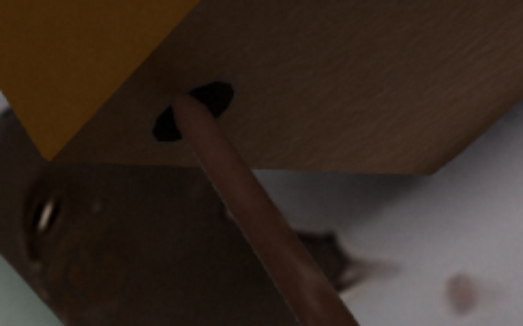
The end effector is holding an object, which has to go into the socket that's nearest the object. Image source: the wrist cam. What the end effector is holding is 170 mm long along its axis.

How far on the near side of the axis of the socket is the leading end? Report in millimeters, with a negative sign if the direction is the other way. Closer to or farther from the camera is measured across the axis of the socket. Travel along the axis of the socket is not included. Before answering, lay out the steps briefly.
Leading end at (178, 97), socket at (193, 112)
Gap along the axis ≈ 0.8 mm
Pushed straight in, it lands at (174, 90)
Its miss has a component of 28.9 px to the near side
Scale that way ≈ 4.88 px/mm
Offset = 28.9 / 4.88 = 5.9 mm
=> 5.9
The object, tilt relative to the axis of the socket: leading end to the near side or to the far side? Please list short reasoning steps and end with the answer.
If it were straight, the object would be seen about 65° from end-on
It's seen about 70° from end-on
Its tail end leans 70 - 65 = 5° to the far side, so its leading end points to the near side
=> Near side
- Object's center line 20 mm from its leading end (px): (304, 288)
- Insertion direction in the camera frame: [-0.55, -0.82, 0.14]
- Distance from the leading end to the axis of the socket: 5.9 mm
